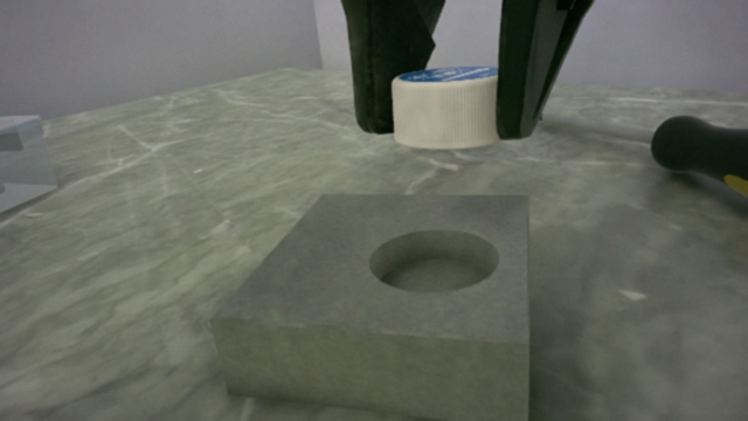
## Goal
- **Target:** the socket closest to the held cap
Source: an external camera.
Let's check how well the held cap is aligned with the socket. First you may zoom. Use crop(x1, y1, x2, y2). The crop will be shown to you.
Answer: crop(220, 0, 620, 400)
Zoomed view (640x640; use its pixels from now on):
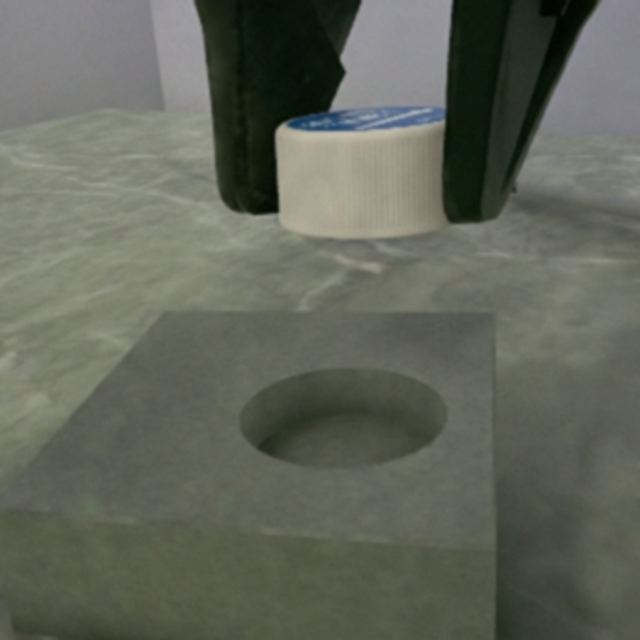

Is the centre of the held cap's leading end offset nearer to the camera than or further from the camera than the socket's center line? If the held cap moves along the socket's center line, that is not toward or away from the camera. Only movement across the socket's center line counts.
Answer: Further

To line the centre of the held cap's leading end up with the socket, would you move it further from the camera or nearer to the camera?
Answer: Nearer

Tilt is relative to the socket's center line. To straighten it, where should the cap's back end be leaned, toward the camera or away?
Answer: It should be leaned toward the camera.

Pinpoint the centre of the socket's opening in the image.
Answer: [342, 412]

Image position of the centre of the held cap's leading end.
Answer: [374, 214]

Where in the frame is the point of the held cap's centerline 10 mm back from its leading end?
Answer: [372, 150]

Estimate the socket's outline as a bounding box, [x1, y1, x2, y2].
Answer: [239, 368, 448, 467]

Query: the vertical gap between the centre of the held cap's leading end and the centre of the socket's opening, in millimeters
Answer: 25.8

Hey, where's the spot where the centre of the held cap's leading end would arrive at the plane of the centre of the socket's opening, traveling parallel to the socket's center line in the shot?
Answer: [380, 363]

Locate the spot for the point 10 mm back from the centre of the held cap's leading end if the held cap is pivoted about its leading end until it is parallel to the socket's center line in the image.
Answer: [372, 150]
